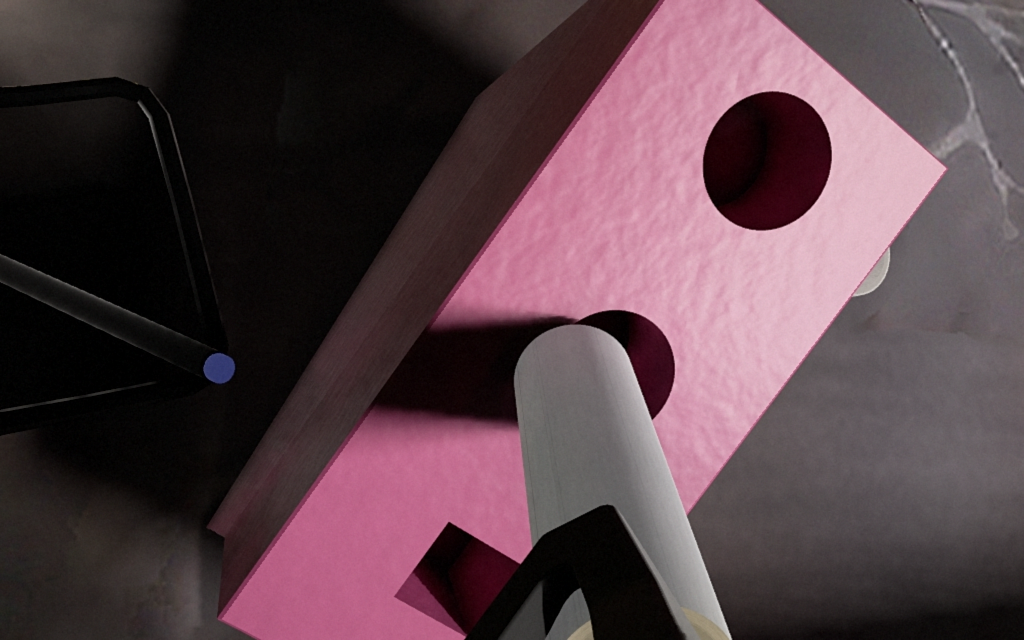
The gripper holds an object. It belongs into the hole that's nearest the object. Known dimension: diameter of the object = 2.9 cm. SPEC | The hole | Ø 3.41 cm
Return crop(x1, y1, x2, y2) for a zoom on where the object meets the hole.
crop(430, 220, 820, 610)
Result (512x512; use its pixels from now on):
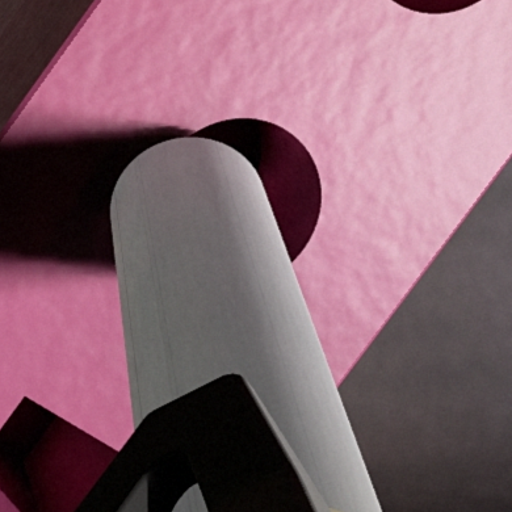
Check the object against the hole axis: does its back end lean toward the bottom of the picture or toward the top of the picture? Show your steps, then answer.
Leading end at [188, 209]
50 mm back along its center line: [219, 344]
If it were straight, that would be at [273, 308]
The difference has a component of 34.6 px toward the bottom of the picture
At about 6.09 px/mm, that's 34.6 / 6.09 = 5.7 mm
Its back end leans asin(5.7 / 50) = 7° that way, so its leading end points toward the top of the picture
Final answer: Down
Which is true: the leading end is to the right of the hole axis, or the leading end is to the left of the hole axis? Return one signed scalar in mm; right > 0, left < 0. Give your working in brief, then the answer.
Leading end at [188, 209], hole at [237, 204]
Gap along the axis ≈ 4.0 mm
Pushed straight in, it lands at [182, 203]
Its miss has a component of 54.6 px left
Scale that way ≈ 5.09 px/mm
Offset = 54.6 / 5.09 = 10.7 mm
Final answer: -10.7
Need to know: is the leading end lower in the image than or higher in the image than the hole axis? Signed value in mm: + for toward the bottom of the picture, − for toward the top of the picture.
-1.0
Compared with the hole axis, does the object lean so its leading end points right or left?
Right
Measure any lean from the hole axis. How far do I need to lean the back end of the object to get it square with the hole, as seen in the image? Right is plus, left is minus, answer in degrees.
9°
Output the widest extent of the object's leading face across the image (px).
156
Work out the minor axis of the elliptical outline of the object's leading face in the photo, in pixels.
140
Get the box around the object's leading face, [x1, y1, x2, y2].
[110, 137, 265, 279]
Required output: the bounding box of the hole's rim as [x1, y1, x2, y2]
[150, 118, 321, 288]
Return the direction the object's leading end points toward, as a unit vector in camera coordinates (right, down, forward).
[-0.04, -0.36, 0.93]
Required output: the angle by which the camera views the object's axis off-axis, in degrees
25
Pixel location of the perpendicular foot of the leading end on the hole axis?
[243, 211]
